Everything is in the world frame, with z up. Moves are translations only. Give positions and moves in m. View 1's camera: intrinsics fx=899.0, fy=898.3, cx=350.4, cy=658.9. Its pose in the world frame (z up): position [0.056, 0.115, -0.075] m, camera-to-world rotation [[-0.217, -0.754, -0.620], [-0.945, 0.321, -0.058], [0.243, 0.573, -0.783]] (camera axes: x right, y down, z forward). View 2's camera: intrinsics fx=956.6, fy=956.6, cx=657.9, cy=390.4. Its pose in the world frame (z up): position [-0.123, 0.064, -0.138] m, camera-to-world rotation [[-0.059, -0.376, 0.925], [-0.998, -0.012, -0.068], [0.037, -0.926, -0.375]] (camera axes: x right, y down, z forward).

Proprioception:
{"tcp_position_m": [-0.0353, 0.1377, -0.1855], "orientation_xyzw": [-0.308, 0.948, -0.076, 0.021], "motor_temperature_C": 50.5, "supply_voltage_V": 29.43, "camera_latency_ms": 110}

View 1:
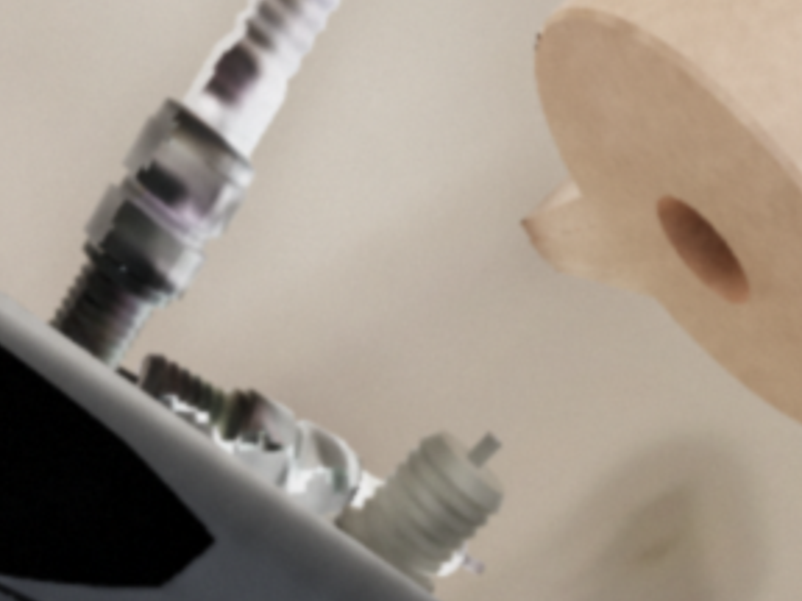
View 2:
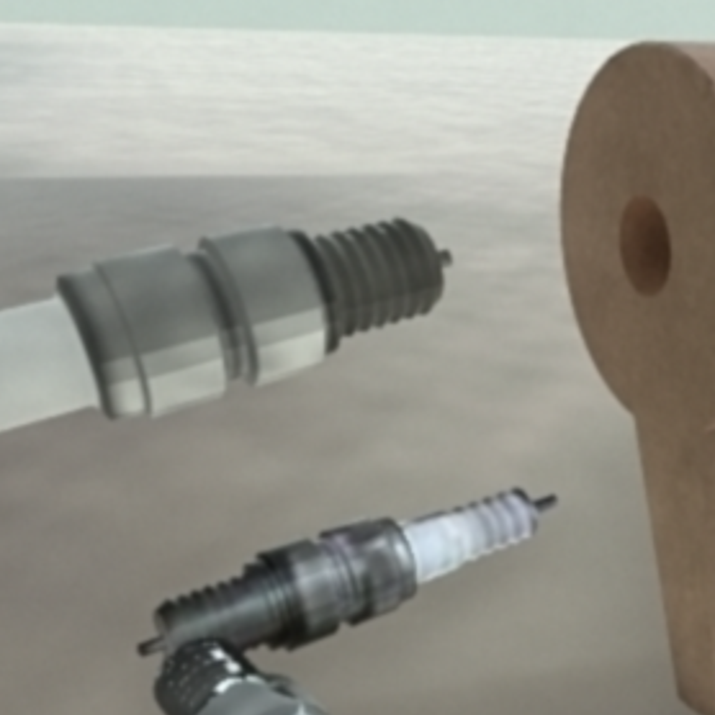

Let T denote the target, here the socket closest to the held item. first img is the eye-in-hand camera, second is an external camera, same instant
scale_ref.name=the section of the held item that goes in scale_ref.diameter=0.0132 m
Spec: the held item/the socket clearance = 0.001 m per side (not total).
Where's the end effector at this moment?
[-0.0353, 0.1377, -0.1855]

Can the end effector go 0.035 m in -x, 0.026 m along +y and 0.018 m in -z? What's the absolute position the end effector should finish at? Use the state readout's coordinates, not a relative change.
[-0.0703, 0.1637, -0.2035]
